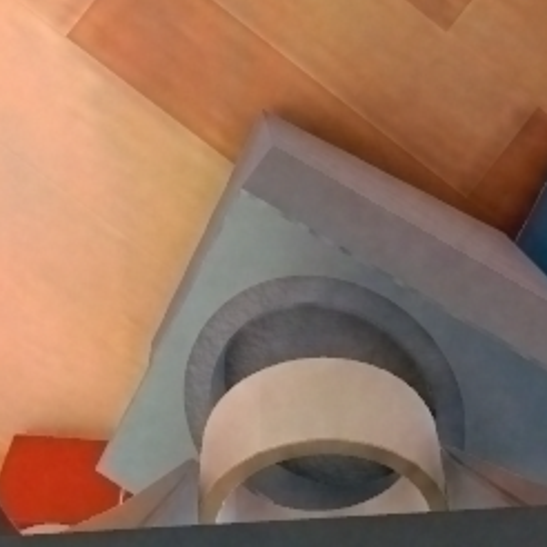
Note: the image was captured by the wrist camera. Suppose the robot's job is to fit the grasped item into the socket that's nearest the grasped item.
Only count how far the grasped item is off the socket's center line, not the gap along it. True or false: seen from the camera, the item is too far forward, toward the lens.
True
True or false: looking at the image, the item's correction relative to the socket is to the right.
False
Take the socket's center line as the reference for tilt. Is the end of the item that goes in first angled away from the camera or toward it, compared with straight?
toward
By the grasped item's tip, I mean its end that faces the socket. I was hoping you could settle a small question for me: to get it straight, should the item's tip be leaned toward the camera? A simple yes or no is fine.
No
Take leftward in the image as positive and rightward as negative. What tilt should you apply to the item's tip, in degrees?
-16°
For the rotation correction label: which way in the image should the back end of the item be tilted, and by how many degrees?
Left, 16°
